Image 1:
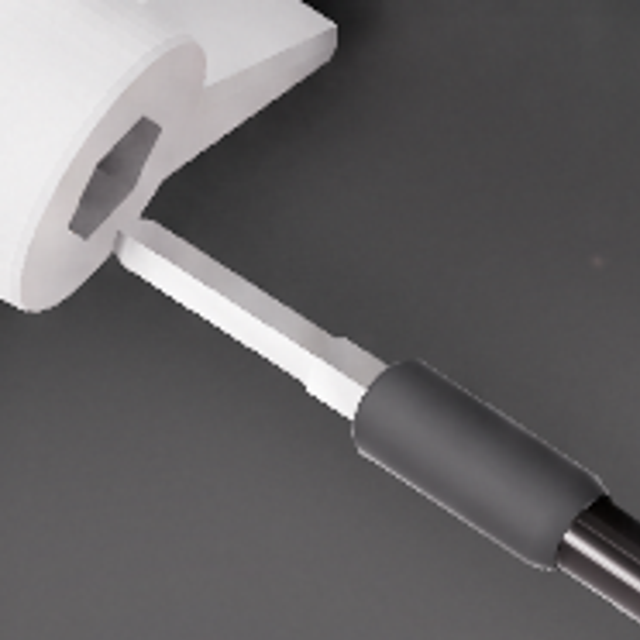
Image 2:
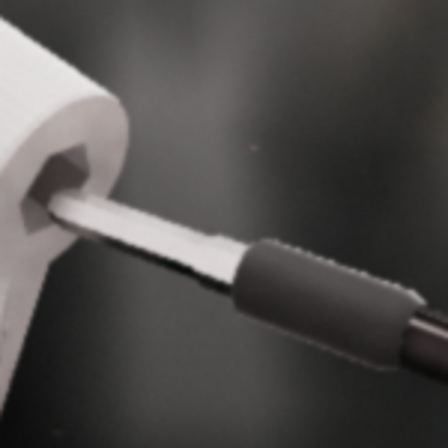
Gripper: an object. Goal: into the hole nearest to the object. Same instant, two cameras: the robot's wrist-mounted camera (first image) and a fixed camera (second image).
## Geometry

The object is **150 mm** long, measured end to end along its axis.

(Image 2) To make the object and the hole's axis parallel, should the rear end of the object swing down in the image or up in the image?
Down
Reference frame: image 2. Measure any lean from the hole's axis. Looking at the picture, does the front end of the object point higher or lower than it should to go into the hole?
lower
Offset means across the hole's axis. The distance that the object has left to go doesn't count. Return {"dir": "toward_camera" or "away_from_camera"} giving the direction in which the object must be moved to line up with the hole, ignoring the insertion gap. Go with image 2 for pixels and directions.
{"dir": "away_from_camera"}
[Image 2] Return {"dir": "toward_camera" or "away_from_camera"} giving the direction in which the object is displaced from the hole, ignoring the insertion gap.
{"dir": "toward_camera"}
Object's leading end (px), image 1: [126, 234]
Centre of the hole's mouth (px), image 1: [115, 177]
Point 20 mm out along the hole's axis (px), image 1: [391, 351]
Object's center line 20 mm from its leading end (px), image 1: [377, 403]
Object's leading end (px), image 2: [56, 204]
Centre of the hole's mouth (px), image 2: [55, 189]
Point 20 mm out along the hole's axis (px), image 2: [217, 306]
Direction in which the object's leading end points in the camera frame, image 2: [-0.87, -0.33, 0.36]
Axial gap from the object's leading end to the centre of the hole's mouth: 2.3 mm
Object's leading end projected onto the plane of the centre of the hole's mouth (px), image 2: [38, 190]
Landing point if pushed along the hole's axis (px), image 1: [94, 214]
